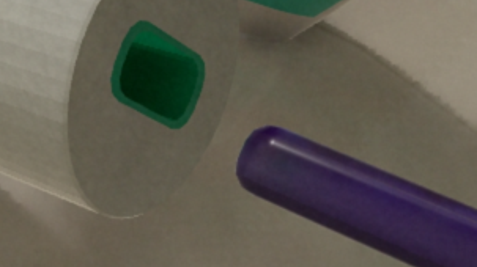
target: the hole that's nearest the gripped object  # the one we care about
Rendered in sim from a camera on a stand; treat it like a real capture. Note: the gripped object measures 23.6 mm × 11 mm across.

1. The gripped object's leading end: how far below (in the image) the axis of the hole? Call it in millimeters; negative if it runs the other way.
7.6
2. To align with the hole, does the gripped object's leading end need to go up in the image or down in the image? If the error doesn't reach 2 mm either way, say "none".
Up
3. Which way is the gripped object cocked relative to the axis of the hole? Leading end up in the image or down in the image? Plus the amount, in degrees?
6° up
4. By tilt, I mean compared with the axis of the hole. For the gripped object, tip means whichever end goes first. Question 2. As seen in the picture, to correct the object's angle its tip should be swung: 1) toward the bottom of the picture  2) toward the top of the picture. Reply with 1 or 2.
1
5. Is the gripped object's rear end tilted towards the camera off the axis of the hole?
No
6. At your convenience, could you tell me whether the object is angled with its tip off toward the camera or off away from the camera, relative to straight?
Toward
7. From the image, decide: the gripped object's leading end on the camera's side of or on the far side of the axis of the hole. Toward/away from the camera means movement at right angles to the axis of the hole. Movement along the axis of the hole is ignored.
Camera's side
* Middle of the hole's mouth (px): (160, 77)
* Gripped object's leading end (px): (249, 153)
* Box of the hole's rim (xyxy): [119, 30, 197, 120]
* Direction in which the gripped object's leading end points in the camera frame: [-0.82, -0.35, 0.45]
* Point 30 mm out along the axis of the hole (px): (320, 124)
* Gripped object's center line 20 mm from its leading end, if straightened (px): (371, 194)
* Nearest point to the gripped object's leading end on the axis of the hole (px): (280, 112)
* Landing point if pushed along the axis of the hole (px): (128, 113)
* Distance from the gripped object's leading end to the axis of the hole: 9.8 mm
